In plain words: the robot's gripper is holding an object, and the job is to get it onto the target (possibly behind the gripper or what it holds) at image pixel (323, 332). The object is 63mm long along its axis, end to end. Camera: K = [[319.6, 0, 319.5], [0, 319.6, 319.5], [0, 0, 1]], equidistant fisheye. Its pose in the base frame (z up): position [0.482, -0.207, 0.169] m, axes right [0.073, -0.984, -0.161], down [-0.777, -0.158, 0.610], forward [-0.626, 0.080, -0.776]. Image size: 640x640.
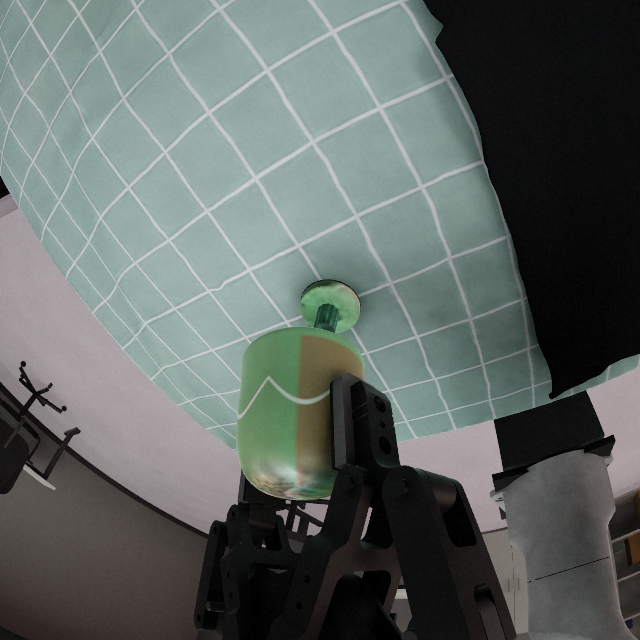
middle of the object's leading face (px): (302, 369)
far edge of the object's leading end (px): (294, 401)
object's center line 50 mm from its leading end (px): (299, 465)
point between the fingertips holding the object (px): (305, 420)
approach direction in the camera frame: [0.16, -0.61, 0.78]
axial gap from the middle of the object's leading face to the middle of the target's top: 34.8 mm
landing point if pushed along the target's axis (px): (315, 325)
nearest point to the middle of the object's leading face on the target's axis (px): (312, 376)
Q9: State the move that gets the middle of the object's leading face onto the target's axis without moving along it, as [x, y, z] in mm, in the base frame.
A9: [-3.8, -5.3, 0.0]
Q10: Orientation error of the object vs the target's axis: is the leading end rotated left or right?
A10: left
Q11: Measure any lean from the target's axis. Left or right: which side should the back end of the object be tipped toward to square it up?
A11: Left
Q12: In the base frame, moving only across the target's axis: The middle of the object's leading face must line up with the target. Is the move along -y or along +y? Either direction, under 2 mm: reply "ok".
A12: -y
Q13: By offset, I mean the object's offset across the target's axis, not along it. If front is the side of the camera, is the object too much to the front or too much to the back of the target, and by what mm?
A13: Too much to the front, 3.2 mm.
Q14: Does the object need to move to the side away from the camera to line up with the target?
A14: Yes
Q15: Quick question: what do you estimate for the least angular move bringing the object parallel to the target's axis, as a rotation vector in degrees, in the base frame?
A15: [-10, 4, 0]
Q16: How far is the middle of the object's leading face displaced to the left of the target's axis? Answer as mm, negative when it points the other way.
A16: +5.7
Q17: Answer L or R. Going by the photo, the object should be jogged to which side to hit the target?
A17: R
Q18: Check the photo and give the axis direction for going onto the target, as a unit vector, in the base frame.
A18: [0.00, 0.00, -1.00]
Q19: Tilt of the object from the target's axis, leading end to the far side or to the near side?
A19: near side
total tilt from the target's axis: 11°
